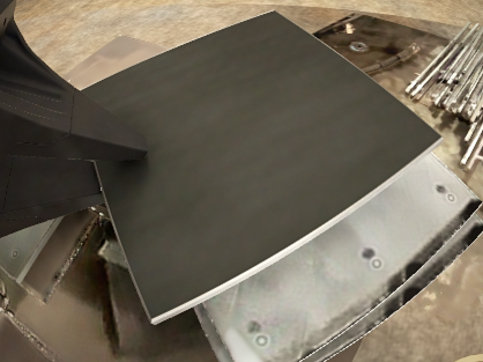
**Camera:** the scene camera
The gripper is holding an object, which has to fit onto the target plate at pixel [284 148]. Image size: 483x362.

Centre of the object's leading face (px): (235, 115)
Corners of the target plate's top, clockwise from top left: (124, 137), (321, 58), (442, 156), (206, 311)
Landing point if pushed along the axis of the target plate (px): (237, 142)
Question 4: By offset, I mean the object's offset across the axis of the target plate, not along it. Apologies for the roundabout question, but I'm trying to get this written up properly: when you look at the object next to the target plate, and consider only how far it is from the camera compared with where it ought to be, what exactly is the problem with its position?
It's too far from the camera
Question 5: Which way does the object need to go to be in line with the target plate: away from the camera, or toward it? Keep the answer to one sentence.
It needs to go toward the camera.
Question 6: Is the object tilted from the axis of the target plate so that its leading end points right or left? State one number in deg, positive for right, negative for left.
2.8
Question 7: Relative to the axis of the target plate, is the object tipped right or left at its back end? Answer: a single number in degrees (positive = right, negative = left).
-2.8
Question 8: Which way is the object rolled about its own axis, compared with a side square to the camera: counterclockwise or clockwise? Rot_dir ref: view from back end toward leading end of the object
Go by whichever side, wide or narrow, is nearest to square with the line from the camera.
Counterclockwise
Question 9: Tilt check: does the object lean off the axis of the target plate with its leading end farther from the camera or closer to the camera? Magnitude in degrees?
Farther, 3.0 deg
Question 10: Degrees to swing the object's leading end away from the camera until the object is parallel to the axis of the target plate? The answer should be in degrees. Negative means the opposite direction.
-3.0
